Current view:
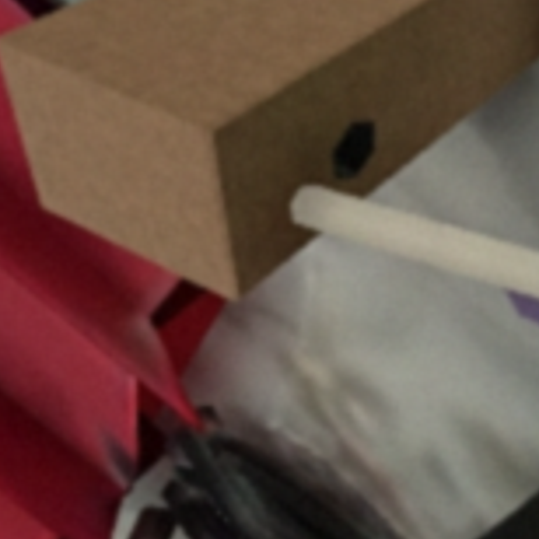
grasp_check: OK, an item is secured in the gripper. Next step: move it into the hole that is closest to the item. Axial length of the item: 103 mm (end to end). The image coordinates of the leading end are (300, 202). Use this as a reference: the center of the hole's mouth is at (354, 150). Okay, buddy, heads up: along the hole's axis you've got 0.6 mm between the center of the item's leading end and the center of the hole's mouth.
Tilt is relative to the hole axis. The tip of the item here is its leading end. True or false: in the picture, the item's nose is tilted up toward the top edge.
False
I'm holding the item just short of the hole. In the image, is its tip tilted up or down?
Down
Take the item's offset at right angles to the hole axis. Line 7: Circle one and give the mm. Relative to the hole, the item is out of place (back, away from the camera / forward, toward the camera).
Forward, toward the camera, 5.6 mm
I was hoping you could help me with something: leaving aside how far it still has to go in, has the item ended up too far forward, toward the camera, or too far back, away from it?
forward
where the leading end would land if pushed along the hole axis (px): (296, 200)
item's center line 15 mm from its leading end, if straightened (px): (426, 258)
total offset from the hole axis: 9.0 mm
